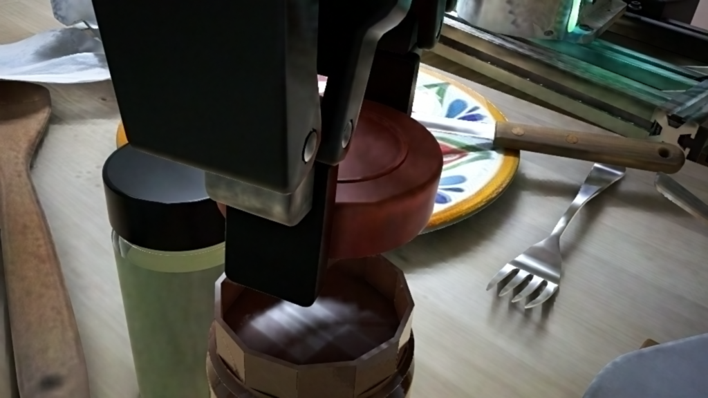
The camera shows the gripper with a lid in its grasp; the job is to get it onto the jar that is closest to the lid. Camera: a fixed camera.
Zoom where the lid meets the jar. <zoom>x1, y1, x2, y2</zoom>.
<zoom>160, 18, 540, 398</zoom>
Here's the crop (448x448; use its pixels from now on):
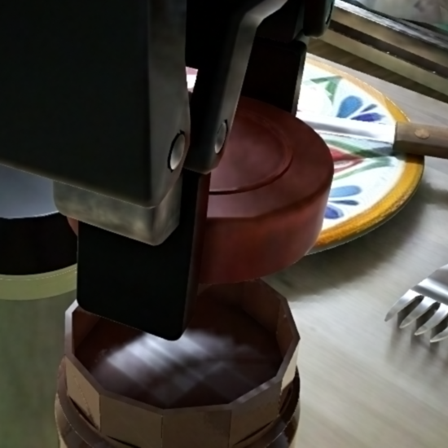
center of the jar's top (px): (181,325)
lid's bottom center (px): (195,203)
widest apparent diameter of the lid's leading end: 257 px
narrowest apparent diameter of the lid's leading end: 144 px
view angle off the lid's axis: 56 degrees
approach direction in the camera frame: [-0.06, 0.83, 0.55]
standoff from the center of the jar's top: 18.1 mm
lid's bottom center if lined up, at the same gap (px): (184,255)
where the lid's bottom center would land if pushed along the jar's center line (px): (192,269)
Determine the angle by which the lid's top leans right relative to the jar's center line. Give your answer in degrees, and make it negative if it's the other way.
2
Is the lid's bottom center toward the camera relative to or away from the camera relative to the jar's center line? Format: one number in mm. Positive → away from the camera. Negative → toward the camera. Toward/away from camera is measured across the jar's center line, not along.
18.9
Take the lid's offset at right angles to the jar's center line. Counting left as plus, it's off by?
-1.9 mm
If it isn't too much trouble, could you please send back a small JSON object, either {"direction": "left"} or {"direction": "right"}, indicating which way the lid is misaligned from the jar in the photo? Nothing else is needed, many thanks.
{"direction": "right"}
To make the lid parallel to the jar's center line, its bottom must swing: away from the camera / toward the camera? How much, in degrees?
toward, 1 degree
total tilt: 2 degrees
